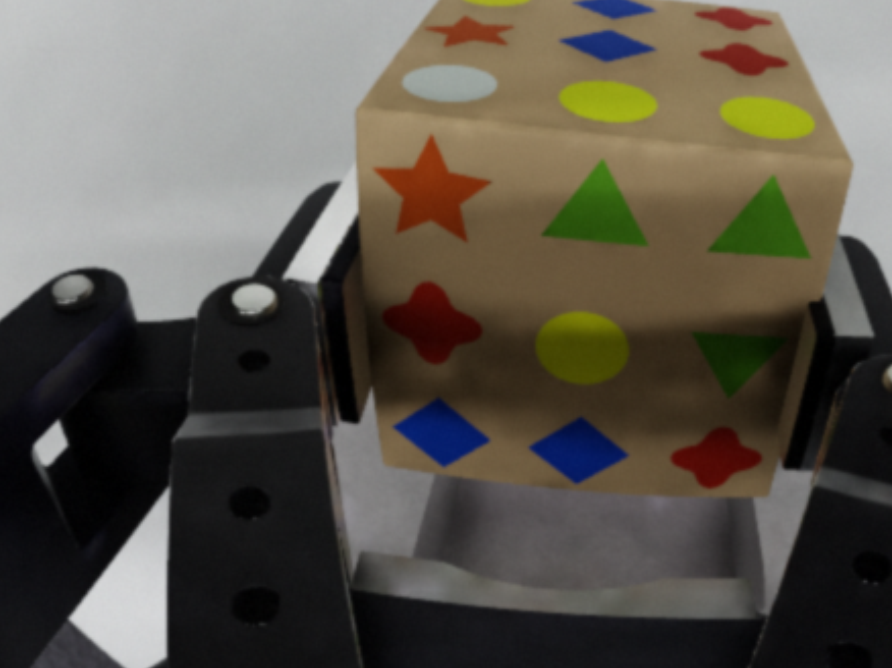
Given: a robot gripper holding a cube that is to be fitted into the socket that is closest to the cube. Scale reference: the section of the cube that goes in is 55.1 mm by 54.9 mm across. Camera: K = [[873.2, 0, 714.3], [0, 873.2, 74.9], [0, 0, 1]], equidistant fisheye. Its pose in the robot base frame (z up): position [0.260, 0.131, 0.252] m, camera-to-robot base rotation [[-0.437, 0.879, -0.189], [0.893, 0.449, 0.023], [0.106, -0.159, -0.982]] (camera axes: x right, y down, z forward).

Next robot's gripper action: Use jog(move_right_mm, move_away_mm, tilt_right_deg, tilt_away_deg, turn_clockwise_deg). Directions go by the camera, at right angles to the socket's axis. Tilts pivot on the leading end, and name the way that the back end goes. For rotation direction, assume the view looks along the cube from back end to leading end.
jog(2.3, 0.3, 1, 5, 1)
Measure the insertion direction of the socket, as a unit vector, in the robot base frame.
[0.84, 0.33, -0.43]
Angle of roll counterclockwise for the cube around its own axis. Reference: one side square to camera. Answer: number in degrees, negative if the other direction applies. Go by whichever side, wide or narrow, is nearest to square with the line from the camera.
-1
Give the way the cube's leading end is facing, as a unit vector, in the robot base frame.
[0.80, 0.33, -0.51]
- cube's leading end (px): x=587, y=371
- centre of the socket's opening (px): x=594, y=486
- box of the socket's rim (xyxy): [403, 379, 772, 613]
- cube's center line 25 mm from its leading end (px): x=593, y=240
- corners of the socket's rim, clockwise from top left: x=462, y=379, x=737, y=401, x=772, y=613, x=403, y=586
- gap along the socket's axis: 26 mm
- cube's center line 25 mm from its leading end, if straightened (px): x=596, y=232
